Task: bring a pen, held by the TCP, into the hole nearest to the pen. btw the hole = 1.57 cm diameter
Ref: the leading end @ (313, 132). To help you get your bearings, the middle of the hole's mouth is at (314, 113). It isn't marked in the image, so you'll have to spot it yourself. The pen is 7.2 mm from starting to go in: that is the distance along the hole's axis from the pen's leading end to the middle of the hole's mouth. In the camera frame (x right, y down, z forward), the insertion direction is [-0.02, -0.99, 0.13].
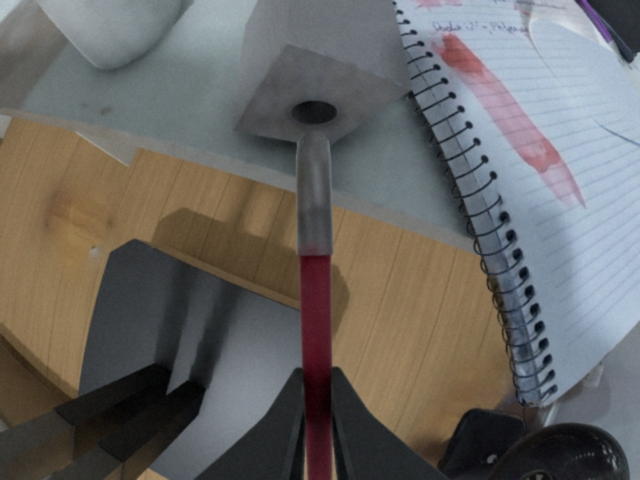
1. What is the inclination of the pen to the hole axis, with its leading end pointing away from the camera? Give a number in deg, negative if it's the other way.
-8
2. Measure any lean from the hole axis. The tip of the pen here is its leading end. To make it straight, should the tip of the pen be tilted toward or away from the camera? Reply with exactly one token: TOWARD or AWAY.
AWAY
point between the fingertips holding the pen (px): (317, 379)
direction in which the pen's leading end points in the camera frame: [-0.02, -1.00, -0.01]
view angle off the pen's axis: 70 degrees
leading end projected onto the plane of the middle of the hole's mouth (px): (312, 113)
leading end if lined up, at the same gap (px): (314, 131)
